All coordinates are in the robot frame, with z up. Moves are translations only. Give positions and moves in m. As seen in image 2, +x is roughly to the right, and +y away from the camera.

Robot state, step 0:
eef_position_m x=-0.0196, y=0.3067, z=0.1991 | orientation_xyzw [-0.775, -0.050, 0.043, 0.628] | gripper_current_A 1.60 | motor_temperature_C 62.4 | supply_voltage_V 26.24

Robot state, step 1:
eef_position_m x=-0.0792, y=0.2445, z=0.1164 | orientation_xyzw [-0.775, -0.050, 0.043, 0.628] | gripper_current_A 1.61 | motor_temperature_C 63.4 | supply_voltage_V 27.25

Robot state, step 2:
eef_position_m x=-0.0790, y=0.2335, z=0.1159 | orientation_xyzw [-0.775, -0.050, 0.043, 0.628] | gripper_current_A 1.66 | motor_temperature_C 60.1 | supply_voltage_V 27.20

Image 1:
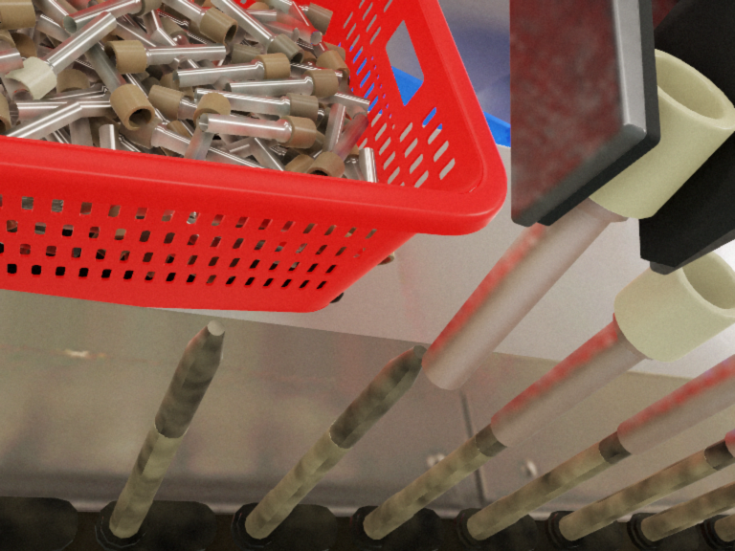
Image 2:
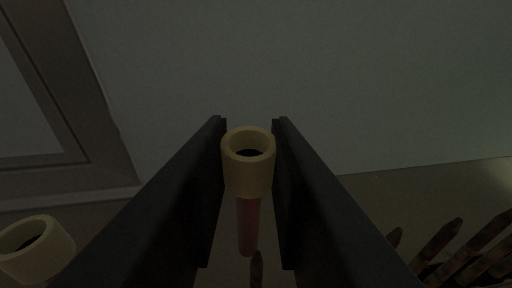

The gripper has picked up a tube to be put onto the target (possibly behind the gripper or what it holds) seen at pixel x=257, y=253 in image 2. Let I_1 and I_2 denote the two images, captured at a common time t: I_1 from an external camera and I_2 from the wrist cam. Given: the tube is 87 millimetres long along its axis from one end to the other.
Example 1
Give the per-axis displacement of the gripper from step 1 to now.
x=0.0002, y=-0.0110, z=-0.0005
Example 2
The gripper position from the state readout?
x=-0.0790, y=0.2335, z=0.1159
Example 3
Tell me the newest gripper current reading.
1.66 A
